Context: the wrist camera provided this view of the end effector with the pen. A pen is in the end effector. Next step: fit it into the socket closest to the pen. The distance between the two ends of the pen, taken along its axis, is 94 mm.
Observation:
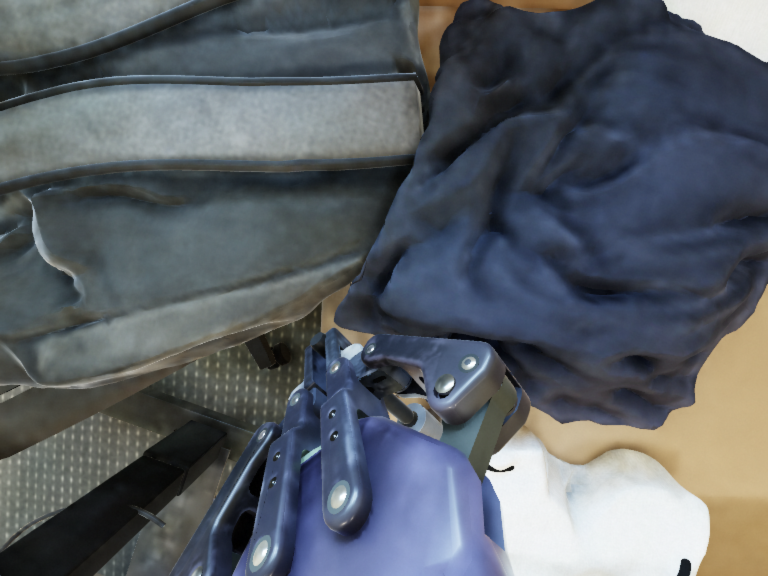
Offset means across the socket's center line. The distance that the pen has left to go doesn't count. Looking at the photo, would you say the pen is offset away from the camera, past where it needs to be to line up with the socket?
No

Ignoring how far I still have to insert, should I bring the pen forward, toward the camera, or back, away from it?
I should bring it back.

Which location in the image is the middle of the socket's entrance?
(410, 419)

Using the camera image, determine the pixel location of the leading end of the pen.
(408, 417)

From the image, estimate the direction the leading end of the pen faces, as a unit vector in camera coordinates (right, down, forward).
[0.58, 0.67, 0.47]

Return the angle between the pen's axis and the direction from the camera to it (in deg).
42

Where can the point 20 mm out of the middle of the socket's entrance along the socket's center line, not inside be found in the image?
(395, 405)

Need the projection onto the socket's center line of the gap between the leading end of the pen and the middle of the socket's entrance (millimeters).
5

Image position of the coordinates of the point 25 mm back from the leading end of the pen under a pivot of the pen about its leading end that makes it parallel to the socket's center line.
(388, 399)

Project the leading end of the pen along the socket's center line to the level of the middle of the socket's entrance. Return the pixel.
(412, 421)

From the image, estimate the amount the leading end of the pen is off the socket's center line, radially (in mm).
3
